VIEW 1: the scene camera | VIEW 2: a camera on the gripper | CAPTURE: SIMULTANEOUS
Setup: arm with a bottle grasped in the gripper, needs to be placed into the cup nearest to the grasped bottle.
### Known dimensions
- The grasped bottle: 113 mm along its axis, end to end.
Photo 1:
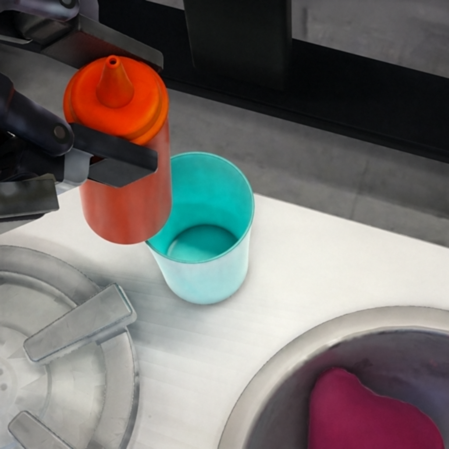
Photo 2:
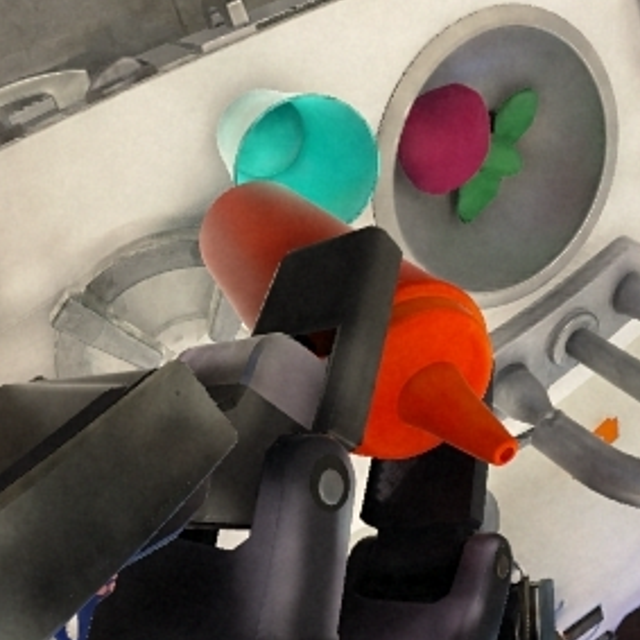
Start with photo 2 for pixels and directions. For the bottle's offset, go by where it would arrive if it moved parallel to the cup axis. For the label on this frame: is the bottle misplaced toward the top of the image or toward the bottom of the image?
Bottom
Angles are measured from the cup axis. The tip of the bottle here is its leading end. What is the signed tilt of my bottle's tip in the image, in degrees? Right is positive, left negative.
-4°
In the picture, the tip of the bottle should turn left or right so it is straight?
right
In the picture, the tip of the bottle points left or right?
left
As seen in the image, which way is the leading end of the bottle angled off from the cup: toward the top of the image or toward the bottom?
bottom
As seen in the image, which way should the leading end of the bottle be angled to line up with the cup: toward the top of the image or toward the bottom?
top
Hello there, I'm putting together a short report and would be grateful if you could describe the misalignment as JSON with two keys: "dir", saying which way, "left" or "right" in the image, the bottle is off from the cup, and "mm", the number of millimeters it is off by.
{"dir": "left", "mm": 19}
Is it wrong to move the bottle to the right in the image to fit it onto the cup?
No
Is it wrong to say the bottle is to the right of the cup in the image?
Yes
